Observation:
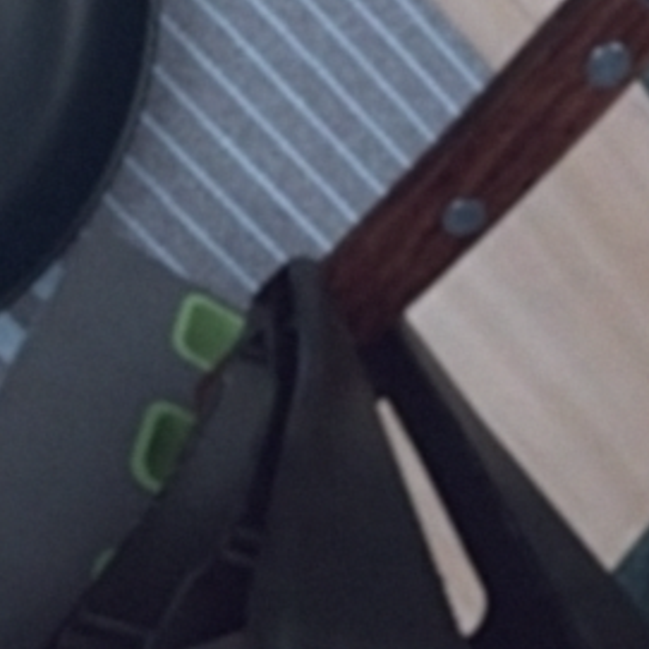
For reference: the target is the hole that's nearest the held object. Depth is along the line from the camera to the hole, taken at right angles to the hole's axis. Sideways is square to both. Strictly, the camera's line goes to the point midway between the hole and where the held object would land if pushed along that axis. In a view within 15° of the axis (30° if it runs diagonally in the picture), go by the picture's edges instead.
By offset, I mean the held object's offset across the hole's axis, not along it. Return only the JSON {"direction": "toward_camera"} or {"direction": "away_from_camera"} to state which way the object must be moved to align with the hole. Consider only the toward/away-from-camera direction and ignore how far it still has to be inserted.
{"direction": "toward_camera"}
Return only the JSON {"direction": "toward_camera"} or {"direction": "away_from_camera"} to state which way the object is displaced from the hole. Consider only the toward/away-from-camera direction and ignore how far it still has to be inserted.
{"direction": "away_from_camera"}
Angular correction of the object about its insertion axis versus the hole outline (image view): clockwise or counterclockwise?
clockwise
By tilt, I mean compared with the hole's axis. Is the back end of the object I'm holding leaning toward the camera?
Yes.
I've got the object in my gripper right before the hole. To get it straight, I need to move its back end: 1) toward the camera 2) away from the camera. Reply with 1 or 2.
2
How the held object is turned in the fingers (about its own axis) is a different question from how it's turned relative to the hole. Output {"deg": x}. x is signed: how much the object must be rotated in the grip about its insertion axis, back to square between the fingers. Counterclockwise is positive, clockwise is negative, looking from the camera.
{"deg": -5}
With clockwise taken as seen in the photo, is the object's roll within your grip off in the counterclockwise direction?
Yes
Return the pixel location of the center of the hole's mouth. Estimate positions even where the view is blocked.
[198, 463]
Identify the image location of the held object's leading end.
[224, 416]
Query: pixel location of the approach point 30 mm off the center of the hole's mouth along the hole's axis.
[291, 372]
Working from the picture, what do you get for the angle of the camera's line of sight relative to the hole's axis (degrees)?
43°
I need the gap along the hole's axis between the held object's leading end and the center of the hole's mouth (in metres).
0.0065 m
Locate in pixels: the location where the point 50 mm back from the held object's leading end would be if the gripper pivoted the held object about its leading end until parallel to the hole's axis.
[397, 235]
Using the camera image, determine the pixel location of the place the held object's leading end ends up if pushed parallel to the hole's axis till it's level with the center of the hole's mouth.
[206, 434]
